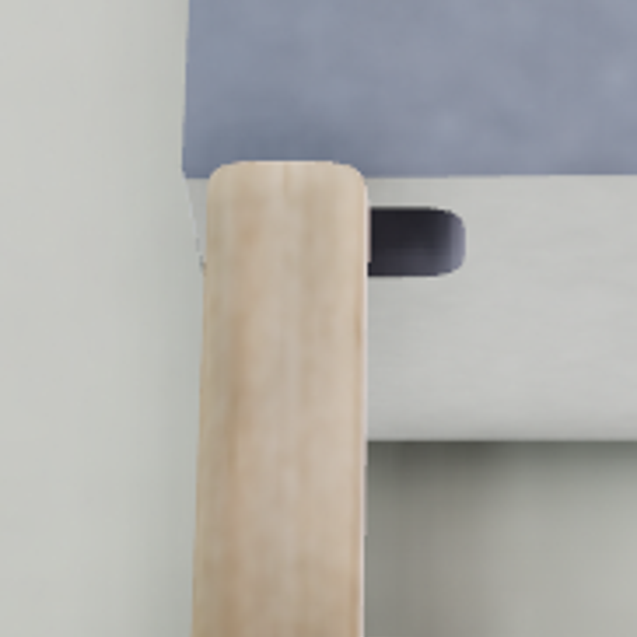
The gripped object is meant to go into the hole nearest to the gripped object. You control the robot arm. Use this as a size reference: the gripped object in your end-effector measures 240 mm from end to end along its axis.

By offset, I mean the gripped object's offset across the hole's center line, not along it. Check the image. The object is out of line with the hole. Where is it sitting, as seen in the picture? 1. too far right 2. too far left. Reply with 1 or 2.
2
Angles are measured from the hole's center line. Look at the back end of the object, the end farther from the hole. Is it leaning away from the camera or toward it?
Away
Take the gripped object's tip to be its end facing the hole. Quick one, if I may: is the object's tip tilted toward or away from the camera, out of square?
Toward
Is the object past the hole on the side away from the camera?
No
